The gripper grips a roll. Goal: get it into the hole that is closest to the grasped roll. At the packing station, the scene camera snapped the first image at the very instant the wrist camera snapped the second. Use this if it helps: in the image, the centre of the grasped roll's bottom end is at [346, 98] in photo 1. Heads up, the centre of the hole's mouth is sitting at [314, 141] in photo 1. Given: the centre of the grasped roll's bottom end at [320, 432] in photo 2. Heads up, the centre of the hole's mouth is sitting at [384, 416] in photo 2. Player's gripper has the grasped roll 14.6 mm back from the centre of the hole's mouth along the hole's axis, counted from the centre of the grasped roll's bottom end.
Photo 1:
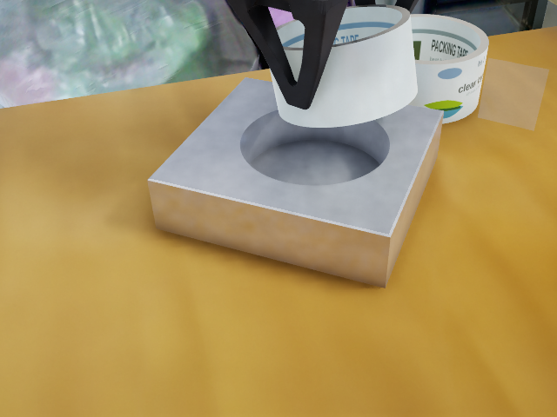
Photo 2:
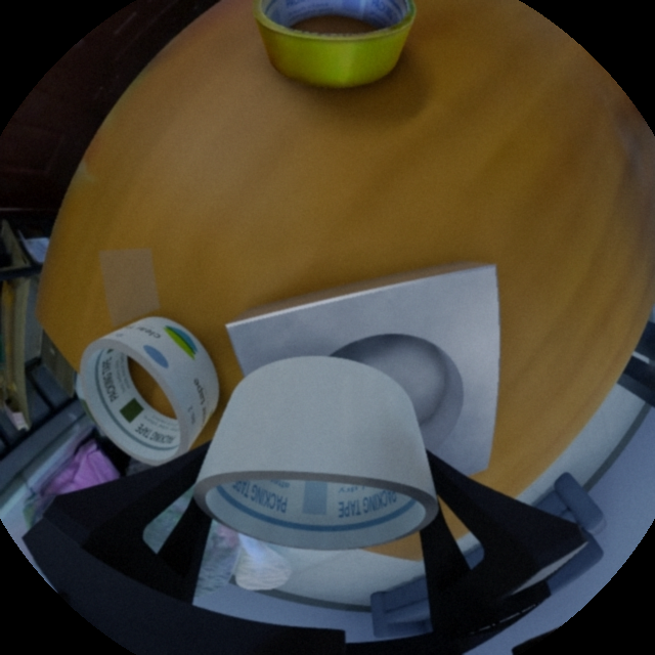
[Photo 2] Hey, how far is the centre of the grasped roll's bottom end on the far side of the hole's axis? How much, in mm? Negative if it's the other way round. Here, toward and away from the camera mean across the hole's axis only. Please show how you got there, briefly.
Photo 2: leading end at [320, 432], hole at [384, 416]
Photo 1: leading end at [346, 98], hole at [314, 141]
Let g be the gap along the axis, d the offset away from photo 2's camera, and s the offset to the right in photo 2
s ≈ -31.4 mm
In photo 2 it looks -1.7 mm out along the axis: 0.61 g + 0.78 d + 0.15 s = -1.7
In photo 1 it looks 19.6 mm across the axis (right is positive): -0.91 d - 0.4 s = 19.6
Solving: g = 14.8 mm, d = -7.7 mm
So: -7.7
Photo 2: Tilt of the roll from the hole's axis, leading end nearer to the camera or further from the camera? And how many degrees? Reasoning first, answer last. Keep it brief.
Leading end at [320, 432]
30 mm back along its center line: [316, 491]
If it were straight, that would be at [318, 481]
The difference has a component of 11.0 px further from the camera
At about 1.68 px/mm, that's 11.0 / 1.68 = 6.5 mm
Its back end leans asin(6.5 / 30) = 13° that way, so its leading end points nearer to the camera
So: 13° nearer
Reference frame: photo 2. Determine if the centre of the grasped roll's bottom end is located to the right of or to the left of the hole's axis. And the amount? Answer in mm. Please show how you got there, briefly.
Leading end at [320, 432], hole at [384, 416]
Gap along the axis ≈ 14.6 mm
Pushed straight in, it lands at [321, 414]
Its miss has a component of 62.5 px to the left
Scale that way ≈ 1.99 px/mm
Offset = 62.5 / 1.99 = 31.4 mm
So: 31.4 mm left
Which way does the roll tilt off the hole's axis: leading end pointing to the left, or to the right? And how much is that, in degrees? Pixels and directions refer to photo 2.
4° right
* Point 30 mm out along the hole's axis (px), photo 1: [314, 96]
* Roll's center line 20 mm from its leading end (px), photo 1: [342, 67]
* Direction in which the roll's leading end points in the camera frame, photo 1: [0.19, 0.86, 0.48]
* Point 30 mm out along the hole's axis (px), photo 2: [397, 456]
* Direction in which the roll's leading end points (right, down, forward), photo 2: [0.03, -0.48, 0.87]
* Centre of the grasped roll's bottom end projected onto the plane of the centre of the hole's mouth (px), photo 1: [346, 119]
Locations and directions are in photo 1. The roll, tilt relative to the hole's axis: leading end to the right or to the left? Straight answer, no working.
Right
